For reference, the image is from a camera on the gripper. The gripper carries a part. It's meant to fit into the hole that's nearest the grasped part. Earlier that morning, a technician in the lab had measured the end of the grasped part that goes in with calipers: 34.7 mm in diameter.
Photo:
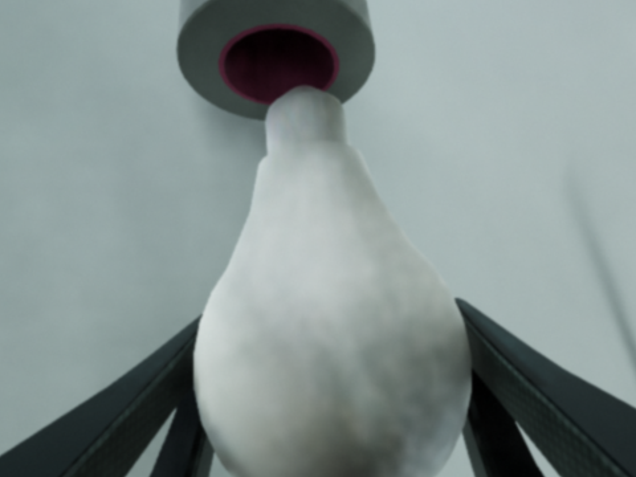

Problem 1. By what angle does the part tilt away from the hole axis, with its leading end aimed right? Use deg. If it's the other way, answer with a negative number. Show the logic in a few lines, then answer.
Leading end at [303, 94]
50 mm back along its center line: [320, 243]
If it were straight, that would be at [316, 244]
The difference has a component of 3.6 px right
At about 3.55 px/mm, that's 3.6 / 3.55 = 1.0 mm
Its back end leans asin(1.0 / 50) = 1° that way, so its leading end points left
=> -1
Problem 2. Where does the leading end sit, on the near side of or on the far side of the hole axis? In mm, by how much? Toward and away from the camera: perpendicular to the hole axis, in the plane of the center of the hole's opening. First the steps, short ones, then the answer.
Leading end at [303, 94], hole at [280, 71]
Gap along the axis ≈ 7.1 mm
Pushed straight in, it lands at [301, 77]
Its miss has a component of 7.0 px to the far side
Scale that way ≈ 1.99 px/mm
Offset = 7.0 / 1.99 = 3.5 mm
=> 3.5 mm to the far side
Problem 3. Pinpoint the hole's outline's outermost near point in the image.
[275, 28]
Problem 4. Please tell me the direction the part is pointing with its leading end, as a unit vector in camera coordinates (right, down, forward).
[-0.12, -0.93, 0.34]
